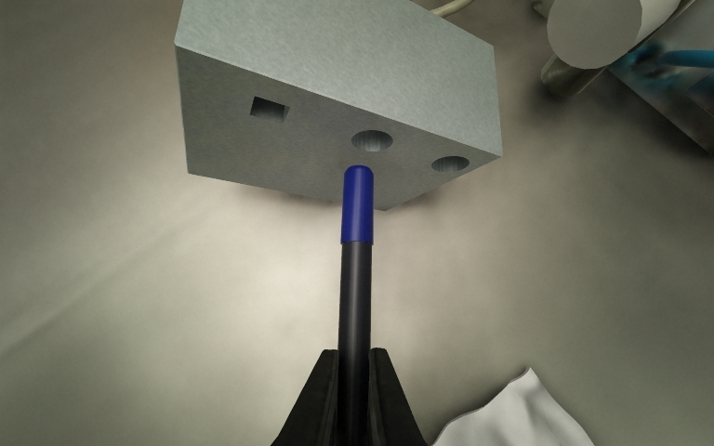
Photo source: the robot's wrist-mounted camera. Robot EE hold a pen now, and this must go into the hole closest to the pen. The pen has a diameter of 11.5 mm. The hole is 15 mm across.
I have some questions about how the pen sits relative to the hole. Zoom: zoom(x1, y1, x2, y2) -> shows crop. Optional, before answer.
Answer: zoom(280, 90, 490, 300)
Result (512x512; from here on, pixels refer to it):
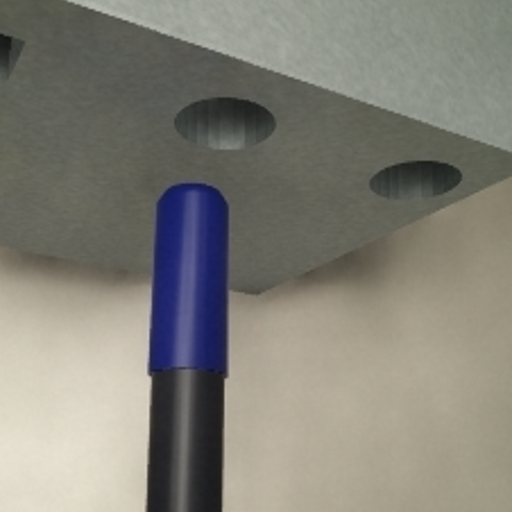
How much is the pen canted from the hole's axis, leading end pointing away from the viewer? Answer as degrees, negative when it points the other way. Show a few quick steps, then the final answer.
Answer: If it were straight, the pen would be seen about 66° from end-on
It's seen about 66° from end-on
Its back end leans 66 - 66 = 0°
Answer: 0
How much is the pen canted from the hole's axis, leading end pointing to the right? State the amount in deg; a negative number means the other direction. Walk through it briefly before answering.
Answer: Leading end at (192, 195)
30 mm back along its center line: (187, 389)
If it were straight, that would be at (184, 389)
The difference has a component of 3.3 px to the right
At about 7.0 px/mm, that's 3.3 / 7.0 = 0.5 mm
Its back end leans asin(0.5 / 30) = 1° that way, so its leading end points to the left
Answer: -1
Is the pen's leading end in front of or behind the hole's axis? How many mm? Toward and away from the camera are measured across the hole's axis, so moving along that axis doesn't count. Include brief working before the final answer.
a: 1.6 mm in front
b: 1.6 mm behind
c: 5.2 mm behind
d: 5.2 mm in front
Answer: Leading end at (192, 195), hole at (225, 125)
Gap along the axis ≈ 9.2 mm
Pushed straight in, it lands at (195, 141)
Its miss has a component of 17.1 px away from the viewer
Scale that way ≈ 3.28 px/mm
Offset = 17.1 / 3.28 = 5.2 mm
Answer: c
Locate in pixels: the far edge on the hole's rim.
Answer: (223, 149)
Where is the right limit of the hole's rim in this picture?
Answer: (275, 126)
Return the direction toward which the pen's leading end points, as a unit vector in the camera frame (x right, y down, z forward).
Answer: [0.03, -0.97, 0.26]
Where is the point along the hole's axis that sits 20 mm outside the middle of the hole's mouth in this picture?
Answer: (220, 251)
